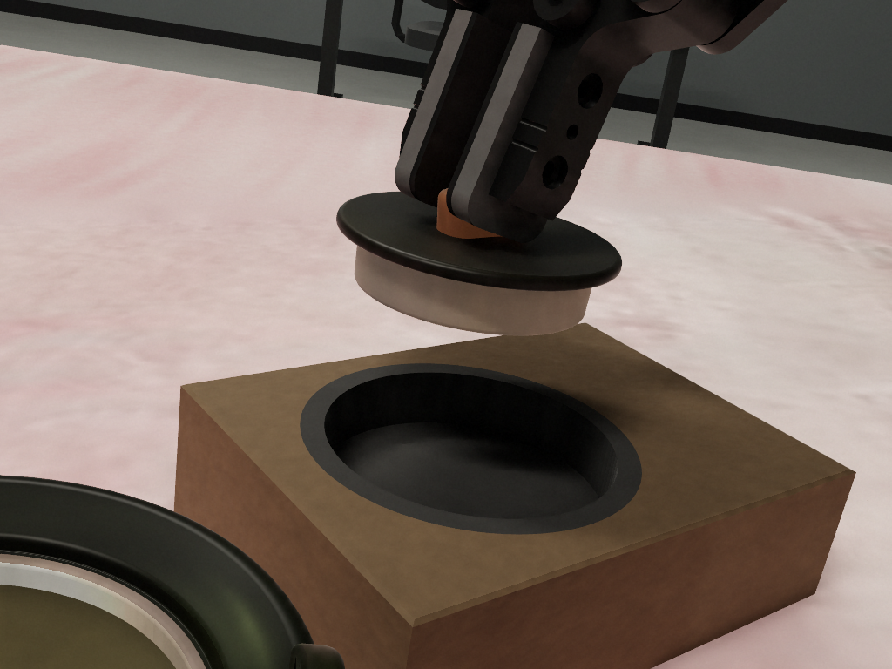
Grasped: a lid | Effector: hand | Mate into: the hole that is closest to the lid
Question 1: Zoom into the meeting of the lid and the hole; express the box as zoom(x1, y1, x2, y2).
zoom(180, 60, 710, 590)
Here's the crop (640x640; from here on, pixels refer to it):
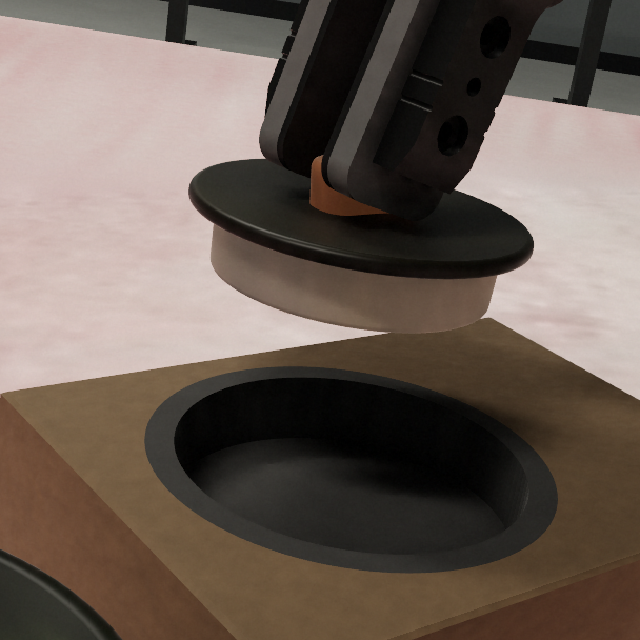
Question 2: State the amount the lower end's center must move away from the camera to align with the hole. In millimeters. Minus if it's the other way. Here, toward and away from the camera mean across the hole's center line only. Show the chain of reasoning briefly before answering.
Lower end at (349,280), hole at (352,454)
Gap along the axis ≈ 24.3 mm
Pushed straight in, it lands at (328,405)
Its miss has a component of 44.7 px away from the camera
Scale that way ≈ 2.55 px/mm
Offset = 44.7 / 2.55 = 17.5 mm
Answer: -17.5
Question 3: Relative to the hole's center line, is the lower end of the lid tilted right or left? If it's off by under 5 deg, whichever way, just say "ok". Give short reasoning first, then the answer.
Lower end at (349,280)
10 mm back along its center line: (359,225)
If it were straight, that would be at (358,225)
The difference has a component of 0.9 px right
At about 5.86 px/mm, that's 0.9 / 5.86 = 0.2 mm
Its back end leans asin(0.2 / 10) = 1° that way, so its lower end points left
Answer: ok
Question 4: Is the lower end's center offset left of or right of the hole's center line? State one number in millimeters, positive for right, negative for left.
-5.5
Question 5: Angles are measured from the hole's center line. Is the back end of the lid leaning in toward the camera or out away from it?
away
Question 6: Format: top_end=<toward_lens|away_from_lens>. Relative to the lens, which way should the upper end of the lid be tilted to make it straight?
top_end=toward_lens
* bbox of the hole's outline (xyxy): [173, 377, 528, 553]
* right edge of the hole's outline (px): (528,485)
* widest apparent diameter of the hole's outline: 359 px
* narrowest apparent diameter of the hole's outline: 167 px
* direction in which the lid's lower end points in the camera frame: [-0.16, 0.92, 0.35]
